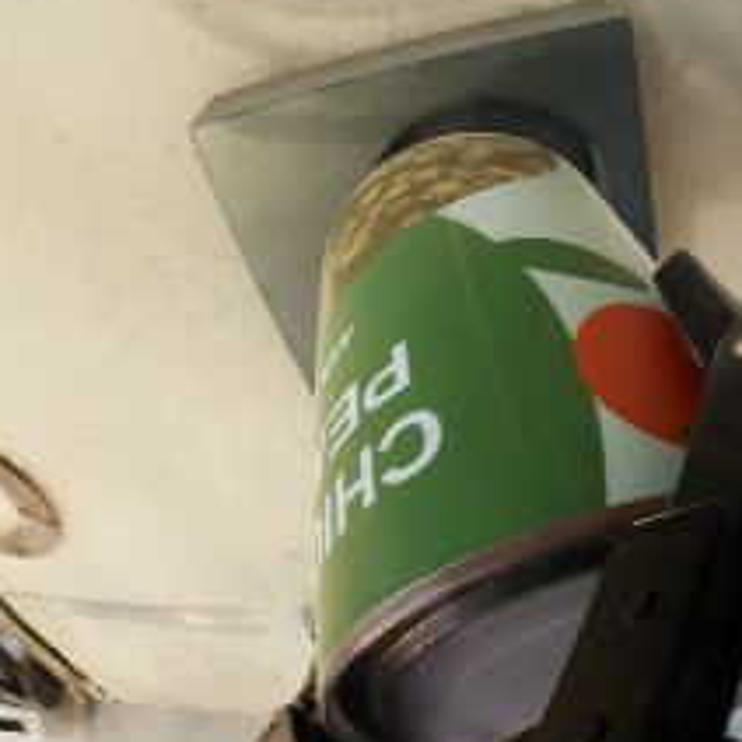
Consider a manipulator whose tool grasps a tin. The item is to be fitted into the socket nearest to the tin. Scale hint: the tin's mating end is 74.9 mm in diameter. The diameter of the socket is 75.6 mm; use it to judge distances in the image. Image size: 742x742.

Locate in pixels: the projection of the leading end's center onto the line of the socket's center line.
(504, 281)
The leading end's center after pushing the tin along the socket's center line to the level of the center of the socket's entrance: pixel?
(460, 205)
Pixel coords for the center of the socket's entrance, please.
(489, 214)
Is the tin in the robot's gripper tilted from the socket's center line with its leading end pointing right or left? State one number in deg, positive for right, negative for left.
-4
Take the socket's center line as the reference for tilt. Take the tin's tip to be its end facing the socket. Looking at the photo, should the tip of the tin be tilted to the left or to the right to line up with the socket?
To the right.
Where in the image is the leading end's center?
(471, 272)
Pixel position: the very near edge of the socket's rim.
(468, 97)
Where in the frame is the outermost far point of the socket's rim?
(507, 310)
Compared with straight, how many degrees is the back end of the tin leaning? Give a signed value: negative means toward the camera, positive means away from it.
-3°
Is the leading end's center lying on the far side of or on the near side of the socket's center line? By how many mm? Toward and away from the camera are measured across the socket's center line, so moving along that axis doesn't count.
4.7 mm to the near side
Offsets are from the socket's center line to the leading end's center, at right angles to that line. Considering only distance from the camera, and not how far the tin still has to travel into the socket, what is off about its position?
It is too close to the camera
